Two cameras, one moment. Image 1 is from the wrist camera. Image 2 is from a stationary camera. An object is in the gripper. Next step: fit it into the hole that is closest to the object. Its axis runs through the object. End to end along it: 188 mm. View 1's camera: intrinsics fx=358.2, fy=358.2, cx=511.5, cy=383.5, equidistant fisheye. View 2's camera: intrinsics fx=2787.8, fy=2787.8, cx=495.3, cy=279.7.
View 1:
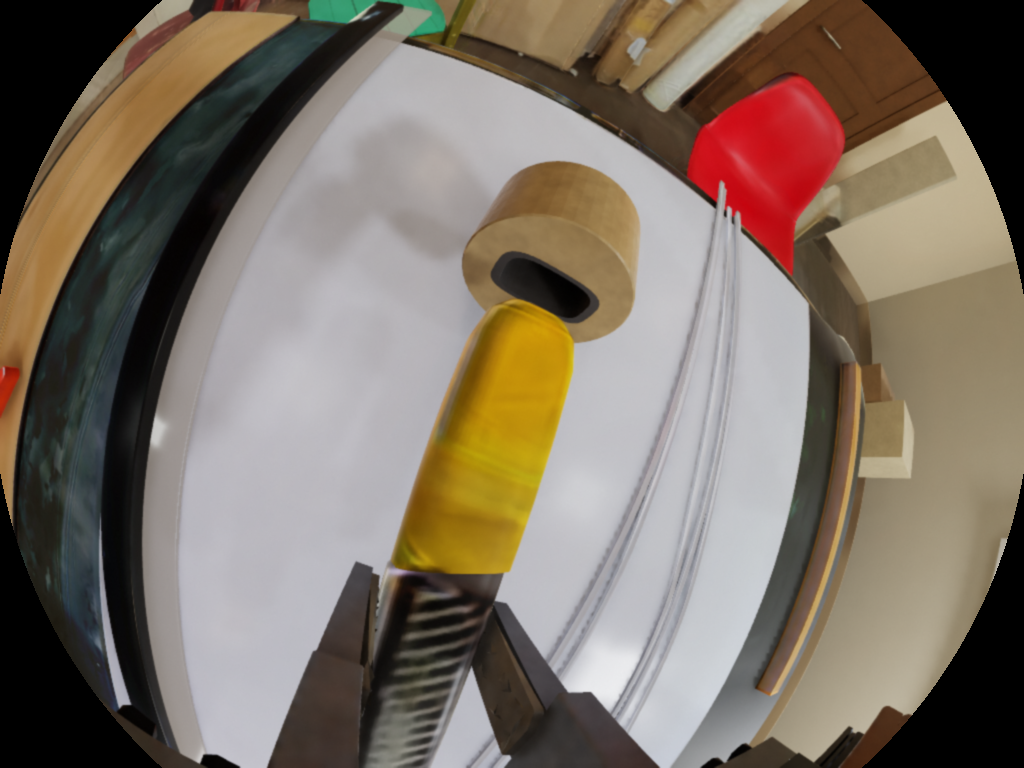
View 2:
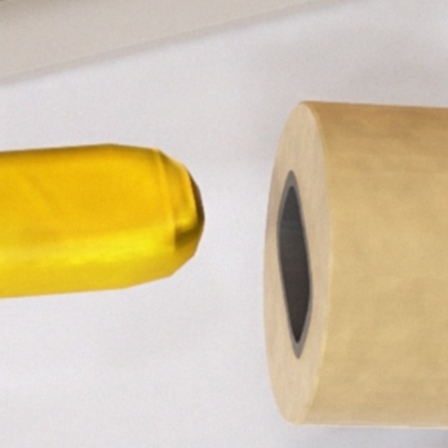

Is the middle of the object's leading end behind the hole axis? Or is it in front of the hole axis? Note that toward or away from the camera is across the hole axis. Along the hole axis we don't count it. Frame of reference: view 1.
In front
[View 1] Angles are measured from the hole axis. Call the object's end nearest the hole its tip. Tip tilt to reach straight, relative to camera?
8° away from the camera.
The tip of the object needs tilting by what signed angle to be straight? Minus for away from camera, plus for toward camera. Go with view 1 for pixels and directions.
-8°
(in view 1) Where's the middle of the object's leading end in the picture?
(536, 309)
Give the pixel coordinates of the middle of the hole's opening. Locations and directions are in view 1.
(544, 289)
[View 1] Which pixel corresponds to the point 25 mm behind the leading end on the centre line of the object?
(509, 391)
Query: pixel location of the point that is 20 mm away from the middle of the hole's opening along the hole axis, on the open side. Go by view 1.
(529, 336)
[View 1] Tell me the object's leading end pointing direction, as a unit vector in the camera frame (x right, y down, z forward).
[0.29, -0.90, 0.33]
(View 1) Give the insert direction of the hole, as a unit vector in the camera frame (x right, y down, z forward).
[0.29, -0.84, 0.45]
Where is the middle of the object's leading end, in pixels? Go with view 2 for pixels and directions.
(202, 208)
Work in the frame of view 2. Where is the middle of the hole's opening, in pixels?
(294, 263)
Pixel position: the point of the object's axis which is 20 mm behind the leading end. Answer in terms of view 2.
(89, 218)
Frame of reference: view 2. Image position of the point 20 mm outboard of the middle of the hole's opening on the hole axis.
(184, 259)
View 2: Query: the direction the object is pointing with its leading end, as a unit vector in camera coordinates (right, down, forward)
[0.97, -0.09, 0.22]
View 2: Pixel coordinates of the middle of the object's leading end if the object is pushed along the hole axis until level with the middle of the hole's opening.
(301, 212)
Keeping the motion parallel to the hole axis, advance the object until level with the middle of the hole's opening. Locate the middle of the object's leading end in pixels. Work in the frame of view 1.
(550, 267)
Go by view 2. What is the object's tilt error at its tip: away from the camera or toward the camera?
The tip is off by 3° toward the camera.
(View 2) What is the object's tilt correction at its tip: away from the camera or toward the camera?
The tip needs 3° away from the camera.
